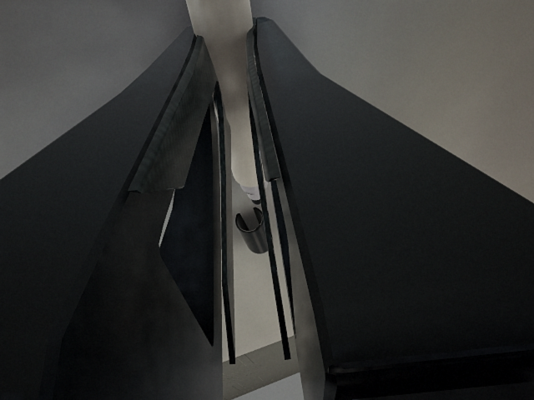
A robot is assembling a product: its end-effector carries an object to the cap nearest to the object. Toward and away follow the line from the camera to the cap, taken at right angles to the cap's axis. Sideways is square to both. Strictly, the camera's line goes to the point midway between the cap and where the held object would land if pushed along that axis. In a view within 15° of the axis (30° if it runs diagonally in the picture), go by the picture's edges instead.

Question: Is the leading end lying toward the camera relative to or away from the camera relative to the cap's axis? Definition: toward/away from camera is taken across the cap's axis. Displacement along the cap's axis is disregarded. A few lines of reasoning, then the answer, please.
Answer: Leading end at x=258, y=203, cap at x=249, y=218
Gap along the axis ≈ 15.1 mm
Pushed straight in, it lands at x=266, y=222
Its miss has a component of 10.7 px toward the camera
Scale that way ≈ 2.52 px/mm
Offset = 10.7 / 2.52 = 4.2 mm
Answer: toward
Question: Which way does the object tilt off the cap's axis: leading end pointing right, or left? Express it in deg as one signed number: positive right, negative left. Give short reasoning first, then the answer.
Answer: Leading end at x=258, y=203
50 mm back along its center line: x=238, y=103
If it were straight, that would be at x=217, y=104
The difference has a component of 19.3 px right
At about 4.38 px/mm, that's 19.3 / 4.38 = 4.4 mm
Its tail end leans asin(4.4 / 50) = 5° that way, so its leading end points left
Answer: -5
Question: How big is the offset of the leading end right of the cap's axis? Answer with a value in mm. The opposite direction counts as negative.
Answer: 4.8
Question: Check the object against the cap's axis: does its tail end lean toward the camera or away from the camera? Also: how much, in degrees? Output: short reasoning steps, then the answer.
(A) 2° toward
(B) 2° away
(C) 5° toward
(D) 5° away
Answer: Leading end at x=258, y=203
50 mm back along its center line: x=238, y=103
If it were straight, that would be at x=217, y=104
The difference has a component of 6.5 px toward the camera
At about 3.36 px/mm, that's 6.5 / 3.36 = 1.9 mm
Its tail end leans asin(1.9 / 50) = 2° that way, so its leading end points away from the camera
Answer: A
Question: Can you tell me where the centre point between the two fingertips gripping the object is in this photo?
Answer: x=228, y=51
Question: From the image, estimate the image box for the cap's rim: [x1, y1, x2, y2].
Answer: [236, 207, 261, 230]
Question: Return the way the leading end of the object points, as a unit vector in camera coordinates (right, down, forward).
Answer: [0.07, 0.46, 0.88]
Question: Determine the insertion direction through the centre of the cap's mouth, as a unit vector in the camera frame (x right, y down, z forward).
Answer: [0.17, 0.46, 0.87]
